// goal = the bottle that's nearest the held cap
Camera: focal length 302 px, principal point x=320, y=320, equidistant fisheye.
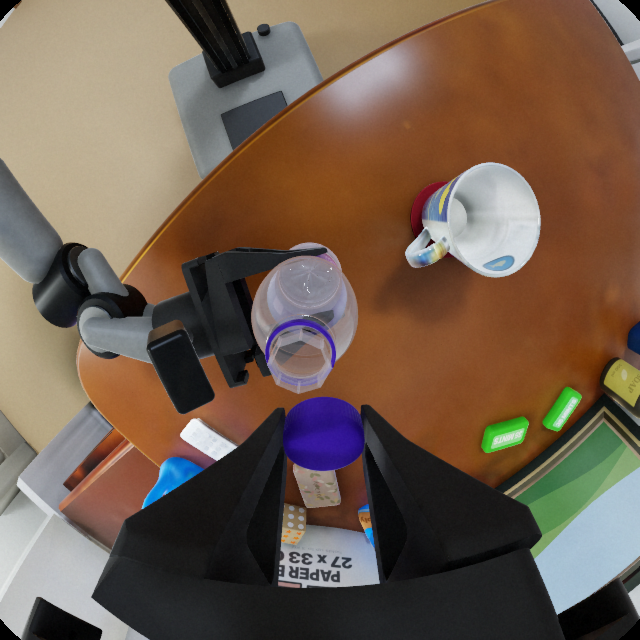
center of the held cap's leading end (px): x=323, y=426
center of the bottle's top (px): x=299, y=367
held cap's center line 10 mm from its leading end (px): x=323, y=445
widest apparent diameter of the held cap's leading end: 77 px
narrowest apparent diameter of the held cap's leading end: 55 px
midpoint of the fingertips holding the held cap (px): x=323, y=418
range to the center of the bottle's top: 11.5 cm
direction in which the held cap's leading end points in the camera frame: [-0.02, -0.40, 0.92]
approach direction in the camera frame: [-0.01, -0.33, 0.95]
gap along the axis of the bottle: 10.2 mm
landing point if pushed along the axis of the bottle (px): x=322, y=410

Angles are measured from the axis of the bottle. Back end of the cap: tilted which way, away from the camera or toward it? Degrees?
Away from the camera, 5°

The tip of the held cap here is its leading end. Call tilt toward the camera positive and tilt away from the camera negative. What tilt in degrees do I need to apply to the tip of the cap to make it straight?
-5°

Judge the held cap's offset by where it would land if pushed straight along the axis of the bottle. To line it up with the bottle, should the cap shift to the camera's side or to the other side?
the camera's side

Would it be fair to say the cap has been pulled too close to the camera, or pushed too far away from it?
pushed
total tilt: 5°
